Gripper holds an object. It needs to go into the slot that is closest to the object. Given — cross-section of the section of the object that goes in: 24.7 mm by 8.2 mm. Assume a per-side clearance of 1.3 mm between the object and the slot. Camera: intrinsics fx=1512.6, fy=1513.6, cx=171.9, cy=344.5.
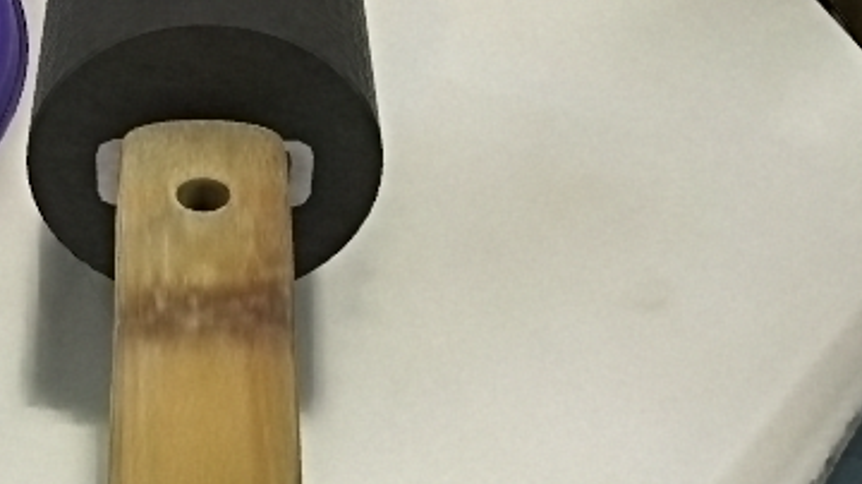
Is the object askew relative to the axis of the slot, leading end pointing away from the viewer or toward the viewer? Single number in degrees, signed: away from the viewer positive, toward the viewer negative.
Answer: 1.1
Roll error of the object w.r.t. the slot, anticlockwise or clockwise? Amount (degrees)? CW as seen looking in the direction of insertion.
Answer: Anticlockwise, 0.2 degrees
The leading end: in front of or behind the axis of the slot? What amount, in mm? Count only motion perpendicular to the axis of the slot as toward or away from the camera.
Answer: In front, 10 mm
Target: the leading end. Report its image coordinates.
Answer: (201, 136)
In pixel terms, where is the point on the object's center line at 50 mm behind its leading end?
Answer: (203, 369)
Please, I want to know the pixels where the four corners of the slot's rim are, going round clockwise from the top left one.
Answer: (117, 145), (292, 147), (288, 200), (119, 198)
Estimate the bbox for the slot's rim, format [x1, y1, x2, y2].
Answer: [117, 145, 292, 200]
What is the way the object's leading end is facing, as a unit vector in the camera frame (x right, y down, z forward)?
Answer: [0.01, -0.70, 0.71]
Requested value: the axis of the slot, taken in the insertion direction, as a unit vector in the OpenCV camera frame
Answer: [0.02, -0.71, 0.70]
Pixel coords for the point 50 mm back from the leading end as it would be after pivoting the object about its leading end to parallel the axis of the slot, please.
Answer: (200, 374)
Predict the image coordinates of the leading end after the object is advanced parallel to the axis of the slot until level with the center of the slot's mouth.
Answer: (202, 122)
